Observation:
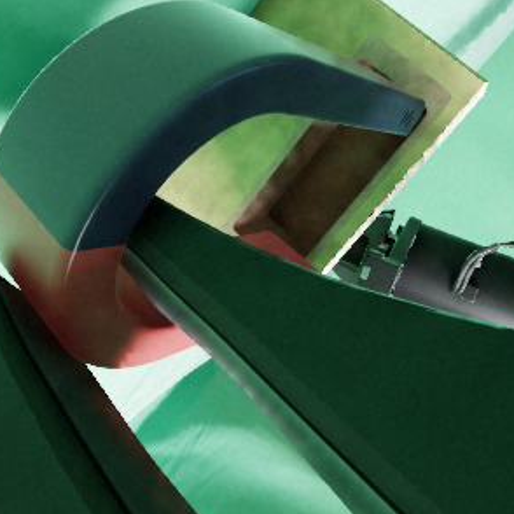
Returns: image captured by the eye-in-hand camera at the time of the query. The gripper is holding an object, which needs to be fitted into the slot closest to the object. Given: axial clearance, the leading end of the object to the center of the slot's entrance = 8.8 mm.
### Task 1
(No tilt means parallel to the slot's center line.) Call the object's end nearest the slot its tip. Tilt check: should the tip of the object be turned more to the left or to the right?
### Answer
left

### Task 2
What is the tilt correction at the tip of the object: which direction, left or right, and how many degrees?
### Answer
Left, 14°

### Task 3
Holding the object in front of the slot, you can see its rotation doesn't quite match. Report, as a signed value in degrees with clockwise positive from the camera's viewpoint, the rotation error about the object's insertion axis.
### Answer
-8 degrees

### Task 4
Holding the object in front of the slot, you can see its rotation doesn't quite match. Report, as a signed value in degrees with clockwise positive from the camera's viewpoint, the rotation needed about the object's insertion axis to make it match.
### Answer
+8 degrees

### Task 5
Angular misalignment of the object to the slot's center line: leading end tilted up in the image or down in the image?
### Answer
down

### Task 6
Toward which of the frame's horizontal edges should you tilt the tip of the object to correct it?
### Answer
Toward the top edge

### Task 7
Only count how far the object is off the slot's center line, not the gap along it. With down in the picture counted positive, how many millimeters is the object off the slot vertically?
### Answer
3 mm

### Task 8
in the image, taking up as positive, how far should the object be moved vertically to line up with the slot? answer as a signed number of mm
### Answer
+3 mm

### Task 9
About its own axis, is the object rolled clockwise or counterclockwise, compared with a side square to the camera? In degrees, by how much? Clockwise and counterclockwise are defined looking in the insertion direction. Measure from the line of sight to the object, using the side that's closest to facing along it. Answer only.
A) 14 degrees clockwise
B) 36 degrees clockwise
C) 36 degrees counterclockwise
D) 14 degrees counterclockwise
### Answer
B
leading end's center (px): [333, 187]
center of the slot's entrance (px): [322, 173]
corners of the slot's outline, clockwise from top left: [362, 57], [430, 111], [286, 279], [231, 227]
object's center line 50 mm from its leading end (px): [195, 193]
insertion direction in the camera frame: [0.34, -0.10, 0.94]
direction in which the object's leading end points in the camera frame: [0.55, -0.03, 0.83]
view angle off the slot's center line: 16 degrees
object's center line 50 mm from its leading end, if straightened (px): [256, 214]
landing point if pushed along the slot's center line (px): [341, 184]
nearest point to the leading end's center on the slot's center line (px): [313, 176]
